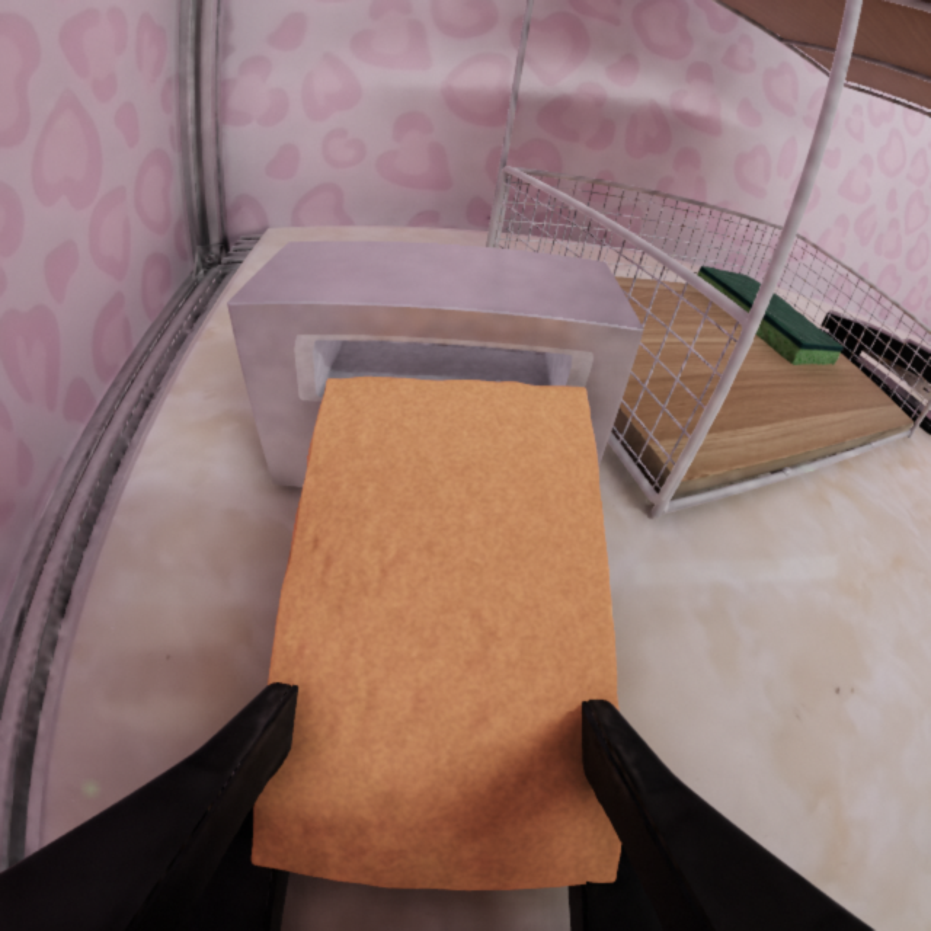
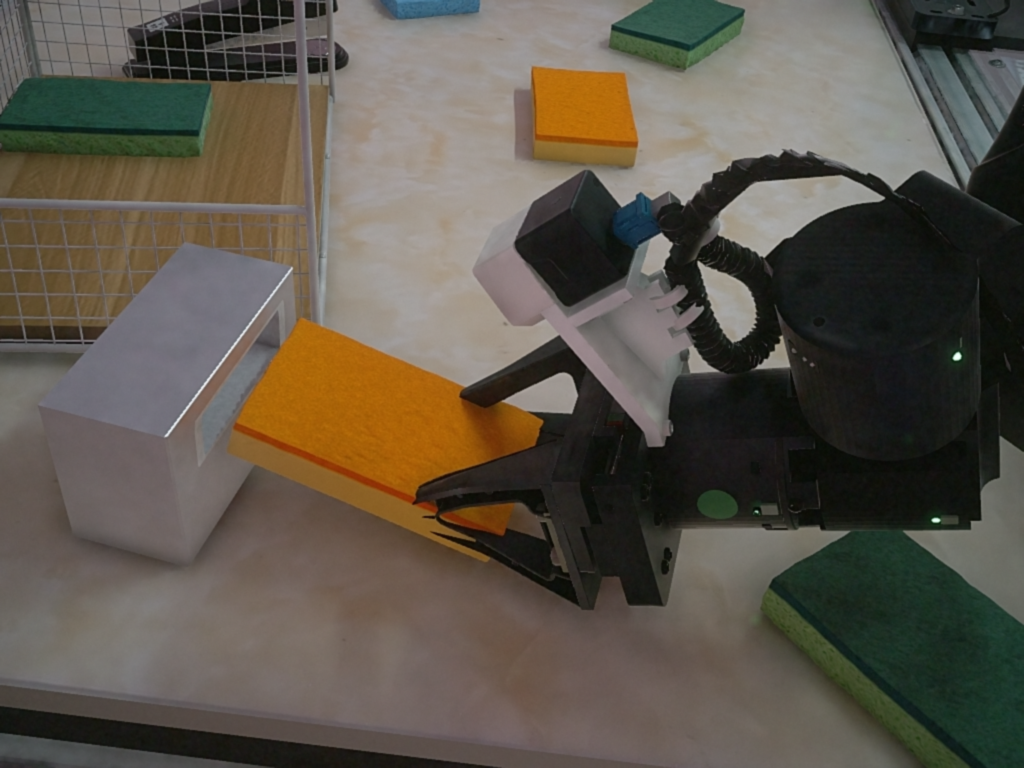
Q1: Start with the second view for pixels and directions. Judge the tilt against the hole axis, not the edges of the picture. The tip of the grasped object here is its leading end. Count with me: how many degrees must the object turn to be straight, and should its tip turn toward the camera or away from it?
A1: 11 degrees, away from the camera.

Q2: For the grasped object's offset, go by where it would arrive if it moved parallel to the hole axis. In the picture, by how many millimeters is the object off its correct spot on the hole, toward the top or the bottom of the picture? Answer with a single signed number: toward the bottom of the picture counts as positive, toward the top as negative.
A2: -1.0 mm

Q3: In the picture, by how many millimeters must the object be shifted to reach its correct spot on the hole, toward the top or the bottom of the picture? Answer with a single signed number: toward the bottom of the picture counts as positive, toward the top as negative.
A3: +1.0 mm

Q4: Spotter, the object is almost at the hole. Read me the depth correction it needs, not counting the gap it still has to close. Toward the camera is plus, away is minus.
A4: +5.2 mm

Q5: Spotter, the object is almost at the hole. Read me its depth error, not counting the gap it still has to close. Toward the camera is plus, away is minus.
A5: -5.2 mm

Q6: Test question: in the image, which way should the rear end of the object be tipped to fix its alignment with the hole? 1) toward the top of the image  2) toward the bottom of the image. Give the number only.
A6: 1

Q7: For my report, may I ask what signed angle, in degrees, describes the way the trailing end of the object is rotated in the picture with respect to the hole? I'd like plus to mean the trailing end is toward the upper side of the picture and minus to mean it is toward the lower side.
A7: -9°

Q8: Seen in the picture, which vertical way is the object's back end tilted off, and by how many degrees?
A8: Down, 9°
